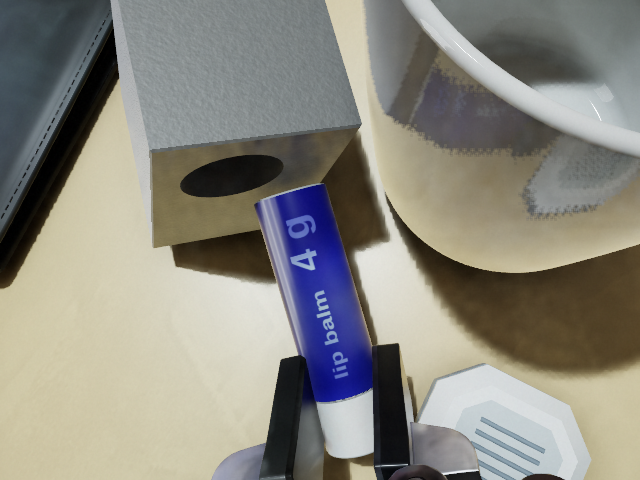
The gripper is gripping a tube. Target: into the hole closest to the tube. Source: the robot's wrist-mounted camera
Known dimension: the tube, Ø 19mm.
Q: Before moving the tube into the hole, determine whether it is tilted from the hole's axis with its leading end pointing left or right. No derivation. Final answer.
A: Left

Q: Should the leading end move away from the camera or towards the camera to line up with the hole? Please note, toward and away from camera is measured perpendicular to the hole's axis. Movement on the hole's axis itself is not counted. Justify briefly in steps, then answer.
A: Leading end at (289, 192), hole at (232, 177)
Gap along the axis ≈ 3.9 mm
Pushed straight in, it lands at (285, 178)
Its miss has a component of 13.3 px away from the camera
Scale that way ≈ 1.38 px/mm
Offset = 13.3 / 1.38 = 9.6 mm
Final answer: Towards

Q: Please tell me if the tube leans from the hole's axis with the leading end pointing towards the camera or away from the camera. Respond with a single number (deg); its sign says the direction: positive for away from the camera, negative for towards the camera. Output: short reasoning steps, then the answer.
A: If it were straight, the tube would be seen about 72° from end-on
It's seen about 86° from end-on
Its back end leans 86 - 72 = 14° away from the camera, so its leading end points towards the camera
Final answer: -14

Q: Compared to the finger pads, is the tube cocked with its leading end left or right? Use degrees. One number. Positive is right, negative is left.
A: -6

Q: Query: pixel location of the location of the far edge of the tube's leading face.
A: (288, 195)

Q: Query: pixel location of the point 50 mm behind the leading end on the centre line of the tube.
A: (343, 379)

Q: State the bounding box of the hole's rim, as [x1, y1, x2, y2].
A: [180, 154, 283, 197]

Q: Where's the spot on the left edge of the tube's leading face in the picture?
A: (253, 202)

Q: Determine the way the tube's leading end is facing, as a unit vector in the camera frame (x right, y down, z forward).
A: [-0.28, -0.96, -0.03]

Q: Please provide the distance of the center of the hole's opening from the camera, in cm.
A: 13.5 cm

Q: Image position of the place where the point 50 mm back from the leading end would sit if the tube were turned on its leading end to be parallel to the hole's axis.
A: (340, 388)

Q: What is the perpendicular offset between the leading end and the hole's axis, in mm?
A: 15.8 mm
